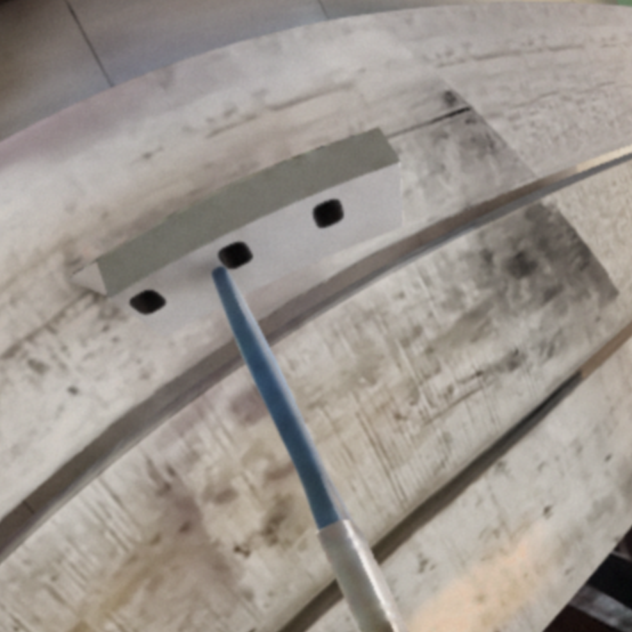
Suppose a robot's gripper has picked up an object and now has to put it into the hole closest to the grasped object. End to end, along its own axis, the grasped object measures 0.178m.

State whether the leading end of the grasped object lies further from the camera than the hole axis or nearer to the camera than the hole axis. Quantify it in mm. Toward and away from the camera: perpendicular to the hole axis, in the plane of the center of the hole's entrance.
1.5 mm further
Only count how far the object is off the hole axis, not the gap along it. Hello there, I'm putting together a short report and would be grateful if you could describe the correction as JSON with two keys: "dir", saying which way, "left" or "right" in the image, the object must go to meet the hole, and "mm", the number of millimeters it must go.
{"dir": "right", "mm": 7.2}
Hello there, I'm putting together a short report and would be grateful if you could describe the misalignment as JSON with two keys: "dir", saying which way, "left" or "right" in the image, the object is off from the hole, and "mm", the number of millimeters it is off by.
{"dir": "left", "mm": 7.2}
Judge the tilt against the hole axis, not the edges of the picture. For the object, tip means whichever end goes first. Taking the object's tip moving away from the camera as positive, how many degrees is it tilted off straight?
11.8°
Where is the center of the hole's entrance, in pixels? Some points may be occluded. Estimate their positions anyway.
(235,255)
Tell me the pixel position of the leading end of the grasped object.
(217,268)
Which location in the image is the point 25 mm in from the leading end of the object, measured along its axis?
(241,319)
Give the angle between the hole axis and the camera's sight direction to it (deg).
58.8
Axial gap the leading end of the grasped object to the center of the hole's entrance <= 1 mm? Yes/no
Yes
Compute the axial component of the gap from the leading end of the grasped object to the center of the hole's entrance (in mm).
0.9
